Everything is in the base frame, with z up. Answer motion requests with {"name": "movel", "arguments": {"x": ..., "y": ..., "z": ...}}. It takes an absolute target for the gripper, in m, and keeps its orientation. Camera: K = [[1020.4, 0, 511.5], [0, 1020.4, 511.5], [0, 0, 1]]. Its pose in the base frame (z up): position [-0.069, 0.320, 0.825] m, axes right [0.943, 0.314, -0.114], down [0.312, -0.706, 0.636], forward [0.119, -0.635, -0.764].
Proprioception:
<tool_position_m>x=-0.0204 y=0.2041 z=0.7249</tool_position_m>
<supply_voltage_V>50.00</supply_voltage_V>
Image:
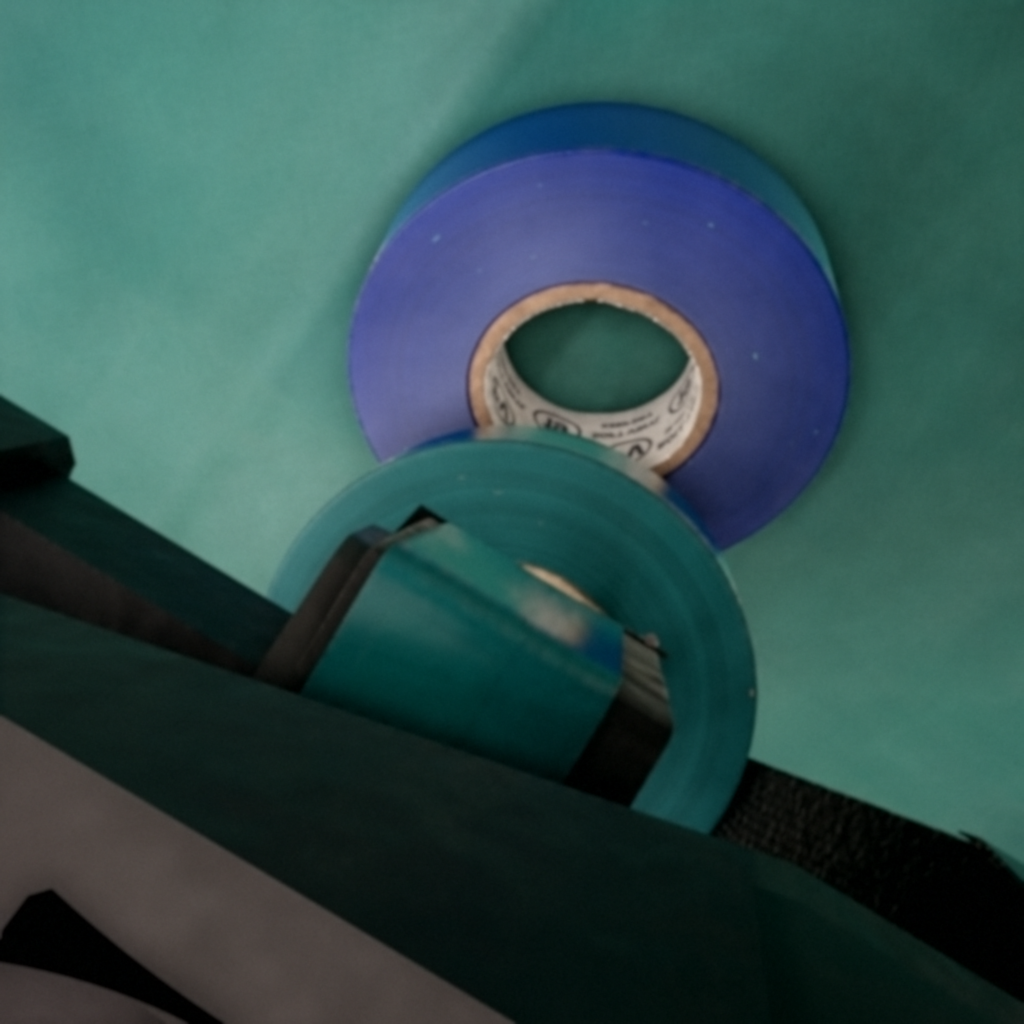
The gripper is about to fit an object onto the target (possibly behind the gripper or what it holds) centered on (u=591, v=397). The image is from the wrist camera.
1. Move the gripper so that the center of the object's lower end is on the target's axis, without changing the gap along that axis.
{"name": "movel", "arguments": {"x": -0.0222, "y": 0.2386, "z": 0.7249}}
